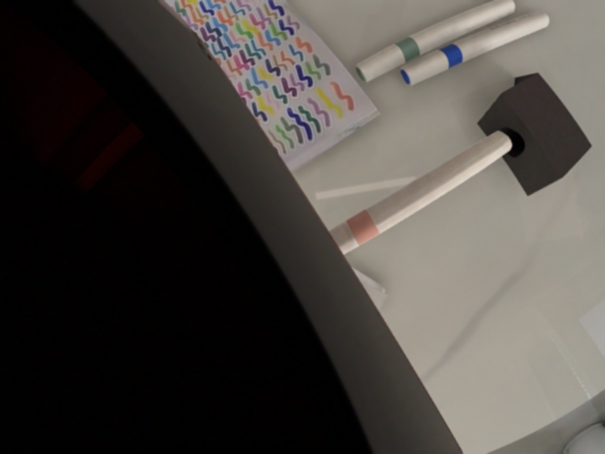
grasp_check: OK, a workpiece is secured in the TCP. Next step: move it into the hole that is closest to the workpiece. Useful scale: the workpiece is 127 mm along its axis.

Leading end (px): [504, 140]
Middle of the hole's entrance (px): [511, 142]
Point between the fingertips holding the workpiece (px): [310, 254]
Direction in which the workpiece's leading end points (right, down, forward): [0.85, -0.50, -0.16]
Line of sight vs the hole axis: 46.0 deg
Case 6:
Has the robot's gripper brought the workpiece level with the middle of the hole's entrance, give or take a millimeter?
No
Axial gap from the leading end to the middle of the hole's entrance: 10.9 mm
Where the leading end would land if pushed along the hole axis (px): [515, 132]
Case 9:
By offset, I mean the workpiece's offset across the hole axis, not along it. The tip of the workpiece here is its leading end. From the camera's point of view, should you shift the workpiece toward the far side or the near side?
The far side
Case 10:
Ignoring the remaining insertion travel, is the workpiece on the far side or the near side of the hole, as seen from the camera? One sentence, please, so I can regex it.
It is on the near side.
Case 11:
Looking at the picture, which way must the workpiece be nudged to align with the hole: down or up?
Down
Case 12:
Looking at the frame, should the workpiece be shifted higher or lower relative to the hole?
Lower
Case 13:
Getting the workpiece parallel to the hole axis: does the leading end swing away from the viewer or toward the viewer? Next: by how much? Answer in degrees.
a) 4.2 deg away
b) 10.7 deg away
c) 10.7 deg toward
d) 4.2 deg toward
b
